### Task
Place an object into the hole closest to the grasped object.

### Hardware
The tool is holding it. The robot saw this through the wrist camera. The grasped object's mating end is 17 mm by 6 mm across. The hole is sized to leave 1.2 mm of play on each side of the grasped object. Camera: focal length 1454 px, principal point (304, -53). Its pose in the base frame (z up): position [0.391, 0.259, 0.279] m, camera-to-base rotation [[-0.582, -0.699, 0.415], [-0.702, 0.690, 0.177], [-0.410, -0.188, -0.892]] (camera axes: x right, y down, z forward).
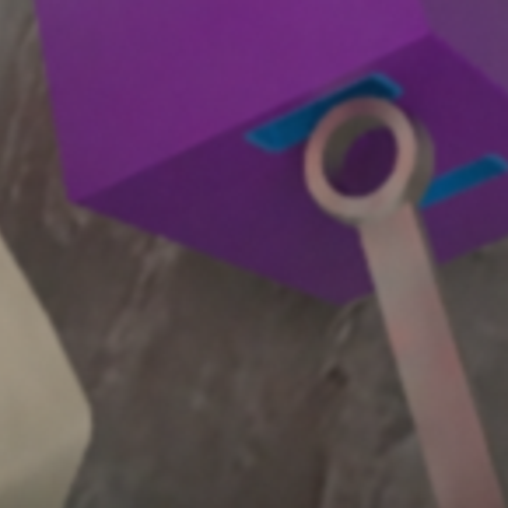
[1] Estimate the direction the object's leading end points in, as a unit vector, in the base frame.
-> [0.93, -0.29, -0.22]
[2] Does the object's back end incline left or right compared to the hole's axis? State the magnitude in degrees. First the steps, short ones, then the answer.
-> Leading end at (352, 105)
30 mm back along its center line: (416, 316)
If it were straight, that would be at (413, 318)
The difference has a component of 3.5 px right
At about 8.08 px/mm, that's 3.5 / 8.08 = 0.4 mm
Its back end leans asin(0.4 / 30) = 1° that way, so its leading end points left
Final answer: right, 1 deg
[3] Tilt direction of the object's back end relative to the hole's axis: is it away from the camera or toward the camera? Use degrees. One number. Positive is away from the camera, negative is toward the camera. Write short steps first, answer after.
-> If it were straight, the object would be seen about 65° from end-on
It's seen about 64° from end-on
Its back end leans 65 - 64 = 1° toward the camera, so its leading end points away from the camera
Final answer: -1
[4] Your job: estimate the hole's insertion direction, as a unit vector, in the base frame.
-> [0.93, -0.31, -0.21]
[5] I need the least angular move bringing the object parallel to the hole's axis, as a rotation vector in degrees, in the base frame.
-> [0, 0, -1]
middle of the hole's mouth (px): (324, 114)
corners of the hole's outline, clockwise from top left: (249, 134), (372, 76), (398, 94), (278, 150)
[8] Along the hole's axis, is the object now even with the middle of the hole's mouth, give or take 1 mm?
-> yes
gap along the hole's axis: 0.7 mm
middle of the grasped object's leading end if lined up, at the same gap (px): (325, 118)
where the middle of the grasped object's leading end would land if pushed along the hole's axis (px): (350, 101)
